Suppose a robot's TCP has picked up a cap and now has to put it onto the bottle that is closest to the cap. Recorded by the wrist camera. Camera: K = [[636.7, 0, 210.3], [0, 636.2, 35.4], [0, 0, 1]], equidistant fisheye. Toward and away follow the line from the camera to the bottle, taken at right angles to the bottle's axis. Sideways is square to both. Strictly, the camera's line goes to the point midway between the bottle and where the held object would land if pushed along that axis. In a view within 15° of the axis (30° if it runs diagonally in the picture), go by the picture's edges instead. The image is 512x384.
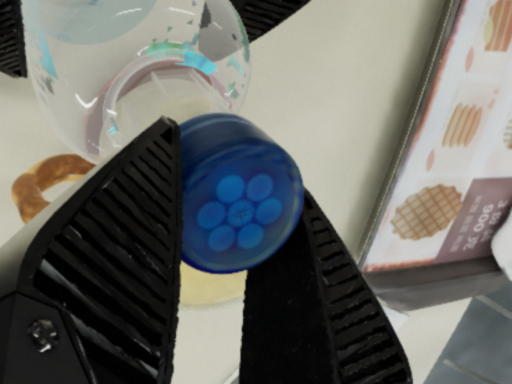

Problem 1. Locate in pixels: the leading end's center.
(208, 178)

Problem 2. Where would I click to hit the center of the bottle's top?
(185, 140)

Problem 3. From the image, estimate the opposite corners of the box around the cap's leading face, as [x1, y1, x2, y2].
[139, 111, 272, 240]

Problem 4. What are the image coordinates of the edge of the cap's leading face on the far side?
(238, 226)

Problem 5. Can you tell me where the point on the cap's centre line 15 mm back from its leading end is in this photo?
(237, 209)

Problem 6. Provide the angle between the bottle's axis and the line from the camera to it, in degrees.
34.5 deg

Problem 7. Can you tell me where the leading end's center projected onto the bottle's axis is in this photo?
(198, 161)

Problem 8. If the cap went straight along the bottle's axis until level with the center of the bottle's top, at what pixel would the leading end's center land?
(195, 156)

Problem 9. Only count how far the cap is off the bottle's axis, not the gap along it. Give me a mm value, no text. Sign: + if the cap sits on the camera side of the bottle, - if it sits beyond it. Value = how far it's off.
-5.4

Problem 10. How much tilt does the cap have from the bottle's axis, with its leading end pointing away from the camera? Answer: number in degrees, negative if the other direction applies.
5.0

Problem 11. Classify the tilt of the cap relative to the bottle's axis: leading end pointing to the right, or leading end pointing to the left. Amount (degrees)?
Left, 6.4 deg

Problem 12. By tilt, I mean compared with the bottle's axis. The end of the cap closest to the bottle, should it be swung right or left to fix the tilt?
It should be swung right.
